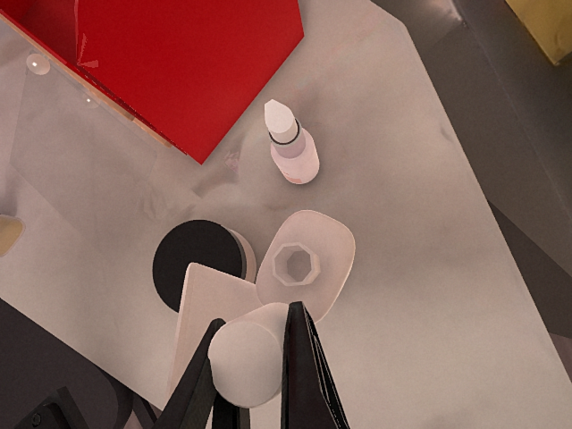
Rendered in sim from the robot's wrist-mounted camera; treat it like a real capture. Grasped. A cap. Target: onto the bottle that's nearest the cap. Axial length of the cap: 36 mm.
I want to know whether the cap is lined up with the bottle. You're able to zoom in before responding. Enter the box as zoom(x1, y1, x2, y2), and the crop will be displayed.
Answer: zoom(160, 169, 420, 429)
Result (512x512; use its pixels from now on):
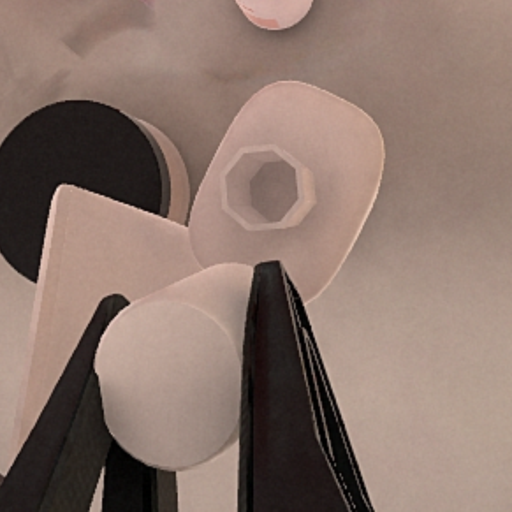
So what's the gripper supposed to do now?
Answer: Swing the cap's rear end 3.7° right and 2.4° toward the top of the picture, pivoting on its leading end. Shift the cap 2.5 mm right and 28.5 mm toward the top of the picture. Then push it straight on.
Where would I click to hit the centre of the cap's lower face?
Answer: [232, 330]
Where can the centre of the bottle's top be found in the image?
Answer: [261, 187]
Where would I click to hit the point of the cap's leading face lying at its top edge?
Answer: [232, 262]
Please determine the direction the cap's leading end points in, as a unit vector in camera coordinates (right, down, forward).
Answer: [0.24, 0.13, 0.96]
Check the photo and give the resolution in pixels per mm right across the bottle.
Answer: 4.3
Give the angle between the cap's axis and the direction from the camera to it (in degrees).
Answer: 19.2°
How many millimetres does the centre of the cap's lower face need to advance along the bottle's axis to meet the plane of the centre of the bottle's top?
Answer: Unclear when looking along the axis: probably 18 to 35 mm. A side view would settle it.
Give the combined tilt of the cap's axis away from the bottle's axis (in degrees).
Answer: 4.4°
